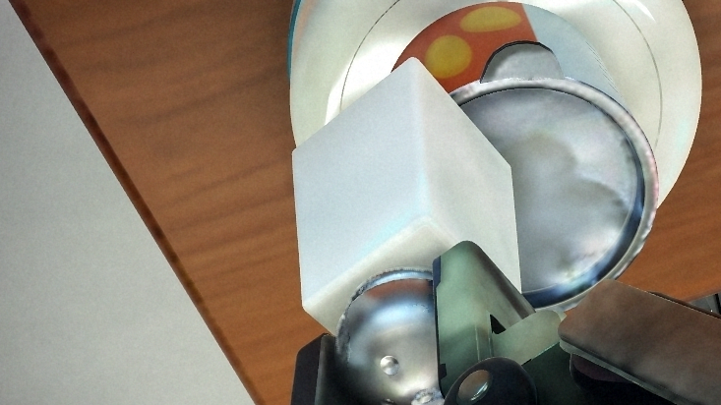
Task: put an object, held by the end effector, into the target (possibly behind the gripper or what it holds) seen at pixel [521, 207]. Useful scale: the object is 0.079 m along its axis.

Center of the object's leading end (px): (402, 159)
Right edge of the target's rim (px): (644, 186)
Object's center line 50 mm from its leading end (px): (408, 286)
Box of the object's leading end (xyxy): [288, 51, 513, 253]
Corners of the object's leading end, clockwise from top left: (288, 151), (413, 51), (513, 166), (393, 253)
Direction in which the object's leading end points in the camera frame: [-0.08, -0.56, 0.82]
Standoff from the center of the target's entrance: 1.1 mm
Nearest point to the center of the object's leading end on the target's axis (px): (522, 209)
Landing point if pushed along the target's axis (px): (402, 156)
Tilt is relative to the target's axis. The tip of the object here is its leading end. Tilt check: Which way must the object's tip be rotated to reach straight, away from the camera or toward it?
The tip must be rotated 2° away from the camera.
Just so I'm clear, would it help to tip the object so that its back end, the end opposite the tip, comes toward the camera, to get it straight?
Yes
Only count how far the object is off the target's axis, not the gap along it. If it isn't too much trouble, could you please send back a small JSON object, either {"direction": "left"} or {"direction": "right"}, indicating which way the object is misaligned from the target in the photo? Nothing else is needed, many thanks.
{"direction": "left"}
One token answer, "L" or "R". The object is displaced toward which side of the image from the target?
L
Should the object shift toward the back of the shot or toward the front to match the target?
Toward the back
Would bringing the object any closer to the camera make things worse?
Yes
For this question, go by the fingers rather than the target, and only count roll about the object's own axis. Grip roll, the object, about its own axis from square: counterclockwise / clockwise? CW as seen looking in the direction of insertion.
Counterclockwise
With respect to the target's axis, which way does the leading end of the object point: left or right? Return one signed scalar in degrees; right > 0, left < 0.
0
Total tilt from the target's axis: 2 deg
